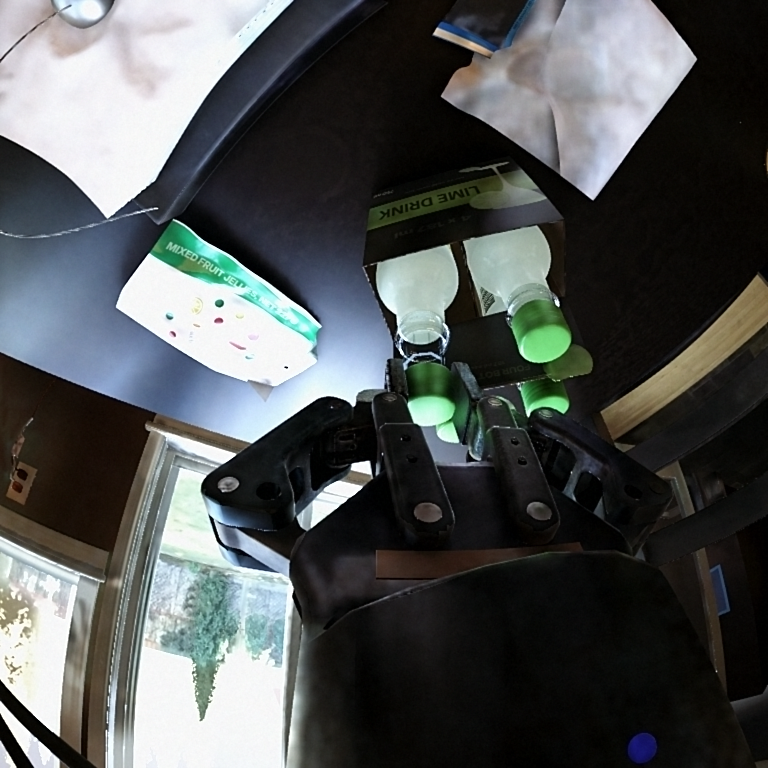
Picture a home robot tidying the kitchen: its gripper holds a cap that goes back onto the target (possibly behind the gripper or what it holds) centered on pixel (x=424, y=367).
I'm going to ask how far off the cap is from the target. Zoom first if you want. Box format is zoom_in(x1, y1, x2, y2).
zoom_in(370, 330, 470, 430)
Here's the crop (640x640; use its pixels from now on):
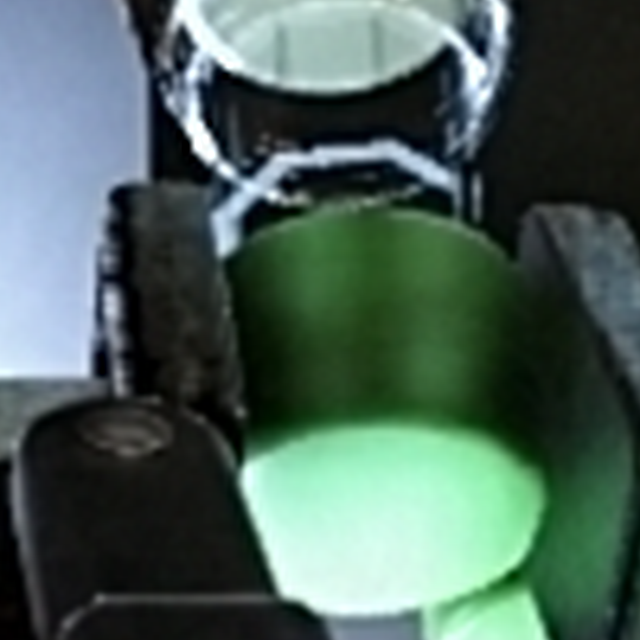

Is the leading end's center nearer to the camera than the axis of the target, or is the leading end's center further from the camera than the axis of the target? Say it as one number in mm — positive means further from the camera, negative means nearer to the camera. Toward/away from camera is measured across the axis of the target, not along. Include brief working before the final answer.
Leading end at (358, 318), target at (350, 238)
Gap along the axis ≈ 5.4 mm
Pushed straight on, it lands at (353, 261)
Its miss has a component of 22.8 px further from the camera
Scale that way ≈ 9.14 px/mm
Offset = 22.8 / 9.14 = 2.5 mm
Final answer: 2.5

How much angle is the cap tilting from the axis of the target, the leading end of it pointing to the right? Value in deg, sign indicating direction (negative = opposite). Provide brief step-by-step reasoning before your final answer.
Leading end at (358, 318)
10 mm back along its center line: (366, 431)
If it were straight, that would be at (366, 428)
The difference has a component of 0.9 px to the left
At about 14.47 px/mm, that's 0.9 / 14.47 = 0.1 mm
Its rear end leans asin(0.1 / 10) = 1° that way, so its leading end points to the right
Final answer: 1
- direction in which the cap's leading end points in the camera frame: [0.01, -0.79, 0.62]
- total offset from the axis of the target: 2.5 mm
